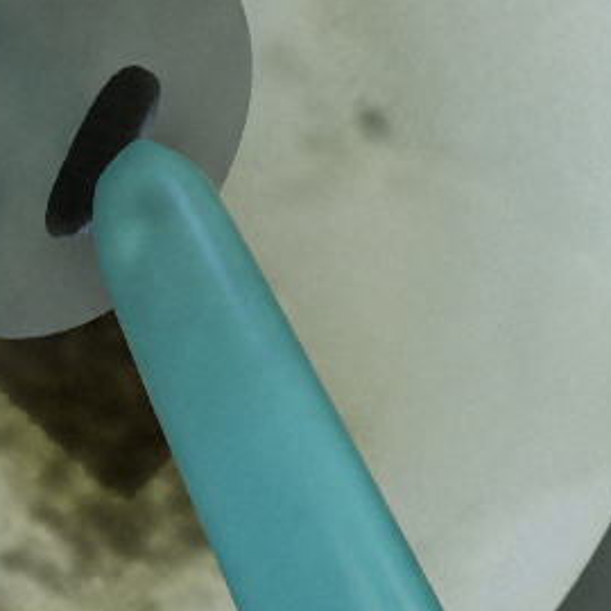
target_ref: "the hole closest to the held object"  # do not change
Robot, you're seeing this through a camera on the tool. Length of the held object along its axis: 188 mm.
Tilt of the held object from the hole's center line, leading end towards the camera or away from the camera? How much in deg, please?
9° away

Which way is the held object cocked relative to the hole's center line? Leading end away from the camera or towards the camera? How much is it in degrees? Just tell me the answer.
9° away

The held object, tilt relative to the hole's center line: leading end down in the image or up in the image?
Up

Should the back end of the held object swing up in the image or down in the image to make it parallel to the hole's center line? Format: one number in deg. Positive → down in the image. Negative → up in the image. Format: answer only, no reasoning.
-23

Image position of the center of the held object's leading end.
(124, 161)

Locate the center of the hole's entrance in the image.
(103, 157)

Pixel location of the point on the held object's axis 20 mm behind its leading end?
(194, 311)

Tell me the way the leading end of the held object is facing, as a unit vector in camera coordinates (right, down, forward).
[-0.43, -0.81, 0.40]

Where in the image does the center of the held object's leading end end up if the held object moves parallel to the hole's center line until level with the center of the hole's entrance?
(108, 150)

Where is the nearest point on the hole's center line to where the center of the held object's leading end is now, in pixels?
(119, 168)

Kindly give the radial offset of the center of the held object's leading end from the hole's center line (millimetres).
0.8
